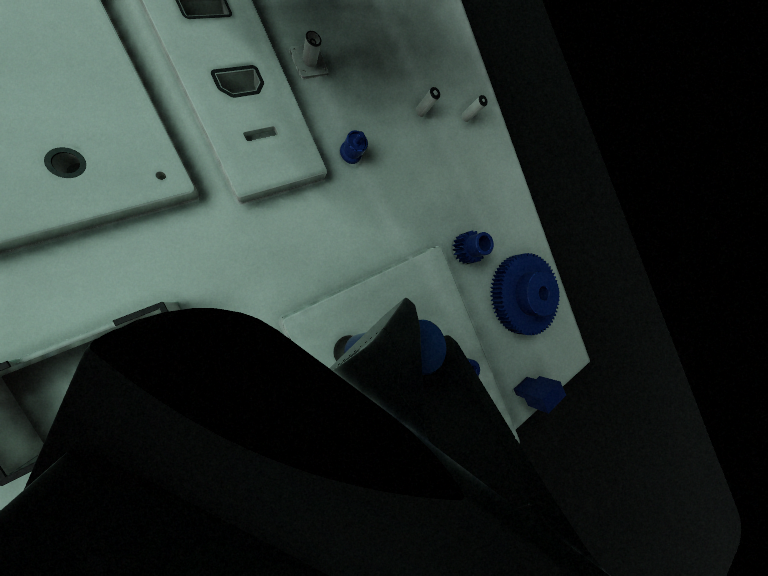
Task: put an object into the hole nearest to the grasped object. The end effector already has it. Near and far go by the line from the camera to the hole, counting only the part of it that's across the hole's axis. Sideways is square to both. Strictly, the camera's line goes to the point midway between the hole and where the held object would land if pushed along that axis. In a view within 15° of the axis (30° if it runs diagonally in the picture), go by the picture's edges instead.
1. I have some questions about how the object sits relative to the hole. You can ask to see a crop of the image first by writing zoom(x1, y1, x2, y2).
zoom(280, 280, 430, 430)
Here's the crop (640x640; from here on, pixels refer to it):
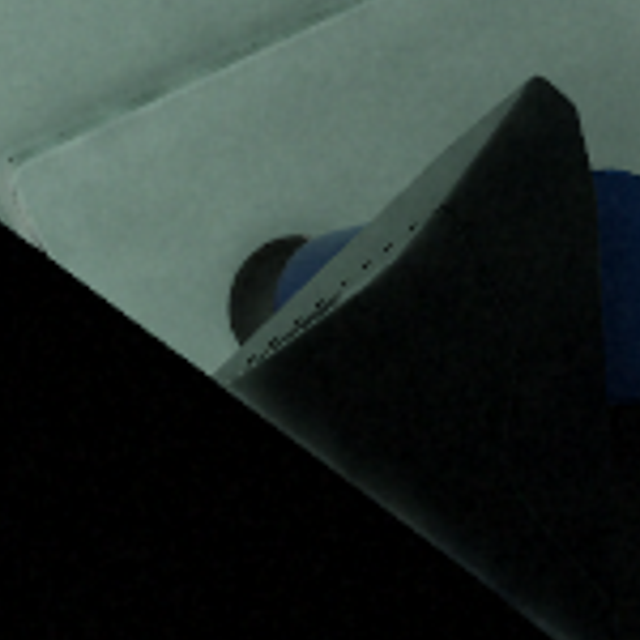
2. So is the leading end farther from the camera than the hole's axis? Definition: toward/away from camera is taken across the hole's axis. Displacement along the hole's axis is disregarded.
No
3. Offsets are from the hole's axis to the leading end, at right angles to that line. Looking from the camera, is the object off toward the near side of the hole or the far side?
Near side
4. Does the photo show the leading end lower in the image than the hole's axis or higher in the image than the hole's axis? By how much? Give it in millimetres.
2.1 mm higher
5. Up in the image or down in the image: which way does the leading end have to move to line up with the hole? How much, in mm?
2.1 mm down
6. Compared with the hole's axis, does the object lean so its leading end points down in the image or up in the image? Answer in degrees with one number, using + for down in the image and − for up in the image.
+11
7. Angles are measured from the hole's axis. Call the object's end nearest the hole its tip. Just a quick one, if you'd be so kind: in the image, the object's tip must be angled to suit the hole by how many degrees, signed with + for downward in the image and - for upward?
-11°
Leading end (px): [344, 307]
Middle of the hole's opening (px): [294, 302]
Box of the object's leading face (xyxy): [271, 230, 413, 387]
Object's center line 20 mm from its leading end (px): [431, 300]
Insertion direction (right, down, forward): [-0.39, 0.05, 0.92]
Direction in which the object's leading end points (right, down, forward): [-0.45, 0.23, 0.86]
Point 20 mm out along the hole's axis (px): [344, 329]
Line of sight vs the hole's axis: 18 degrees
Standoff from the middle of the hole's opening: 31.4 mm
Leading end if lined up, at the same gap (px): [378, 348]
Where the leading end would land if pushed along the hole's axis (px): [266, 269]
